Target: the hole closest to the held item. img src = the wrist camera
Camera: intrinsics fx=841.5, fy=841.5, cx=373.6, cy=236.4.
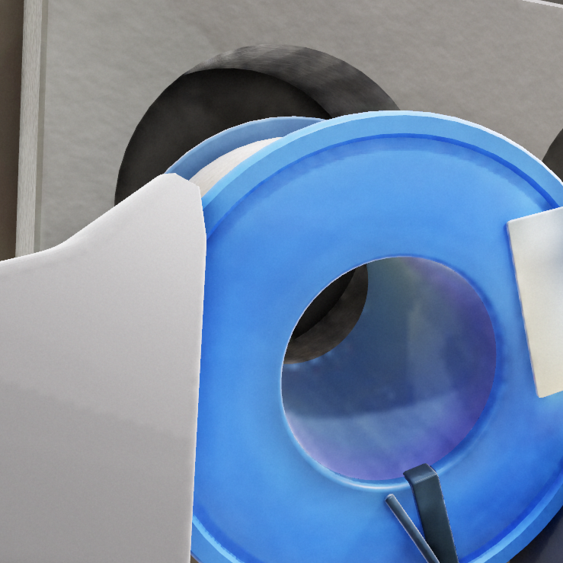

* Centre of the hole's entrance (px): [288, 215]
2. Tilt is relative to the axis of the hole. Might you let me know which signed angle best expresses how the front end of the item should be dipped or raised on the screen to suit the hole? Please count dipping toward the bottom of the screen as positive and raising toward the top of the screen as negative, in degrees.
+7.3°
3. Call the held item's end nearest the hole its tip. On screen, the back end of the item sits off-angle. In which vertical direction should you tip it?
Up
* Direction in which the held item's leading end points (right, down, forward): [-0.33, -0.15, 0.93]
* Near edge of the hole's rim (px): [115, 189]
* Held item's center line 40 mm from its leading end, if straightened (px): [443, 322]
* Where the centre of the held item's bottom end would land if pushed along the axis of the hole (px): [263, 279]
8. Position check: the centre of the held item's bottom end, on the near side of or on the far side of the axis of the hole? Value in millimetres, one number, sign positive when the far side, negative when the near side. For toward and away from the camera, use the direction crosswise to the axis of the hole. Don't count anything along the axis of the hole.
-3
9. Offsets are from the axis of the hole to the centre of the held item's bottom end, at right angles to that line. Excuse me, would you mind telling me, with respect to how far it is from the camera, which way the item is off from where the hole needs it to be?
Too near the camera
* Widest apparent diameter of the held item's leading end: 339 px
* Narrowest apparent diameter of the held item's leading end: 320 px
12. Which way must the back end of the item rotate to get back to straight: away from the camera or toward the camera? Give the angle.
Away from the camera, 6.5°
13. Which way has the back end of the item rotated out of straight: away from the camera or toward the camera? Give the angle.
Toward the camera, 6.5°
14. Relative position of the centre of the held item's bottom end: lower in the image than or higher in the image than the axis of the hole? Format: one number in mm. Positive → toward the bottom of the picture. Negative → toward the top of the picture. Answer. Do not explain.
10
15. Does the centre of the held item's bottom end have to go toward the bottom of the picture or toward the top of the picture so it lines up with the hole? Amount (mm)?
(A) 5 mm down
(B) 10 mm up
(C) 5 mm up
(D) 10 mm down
B
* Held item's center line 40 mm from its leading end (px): [393, 370]
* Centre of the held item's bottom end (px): [292, 286]
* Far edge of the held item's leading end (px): [443, 305]
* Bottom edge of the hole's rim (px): [266, 383]
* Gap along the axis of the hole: 12 mm
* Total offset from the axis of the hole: 11 mm
